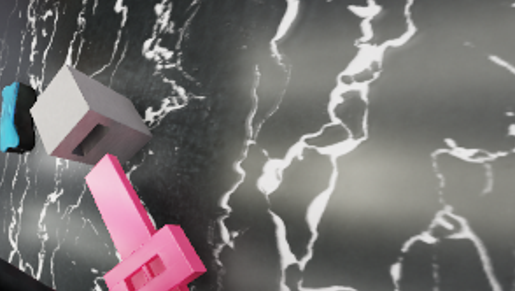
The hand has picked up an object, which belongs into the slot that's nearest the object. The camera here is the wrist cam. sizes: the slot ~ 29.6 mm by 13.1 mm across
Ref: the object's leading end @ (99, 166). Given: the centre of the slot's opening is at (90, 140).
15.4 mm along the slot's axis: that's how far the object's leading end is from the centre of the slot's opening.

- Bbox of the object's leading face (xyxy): [84, 152, 115, 179]
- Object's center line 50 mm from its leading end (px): (130, 228)
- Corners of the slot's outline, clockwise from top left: (98, 123), (111, 128), (84, 156), (70, 153)
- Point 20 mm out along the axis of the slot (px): (102, 164)
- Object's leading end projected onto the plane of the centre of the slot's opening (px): (91, 149)

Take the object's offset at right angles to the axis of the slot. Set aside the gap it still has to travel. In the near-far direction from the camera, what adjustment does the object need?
Move it nearer the camera.

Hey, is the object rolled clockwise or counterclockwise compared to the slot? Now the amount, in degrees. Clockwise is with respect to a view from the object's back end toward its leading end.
Counterclockwise, 1°

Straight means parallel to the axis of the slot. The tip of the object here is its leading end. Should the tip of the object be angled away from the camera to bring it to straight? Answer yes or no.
no

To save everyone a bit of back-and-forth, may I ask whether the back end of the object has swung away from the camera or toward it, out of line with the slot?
Toward
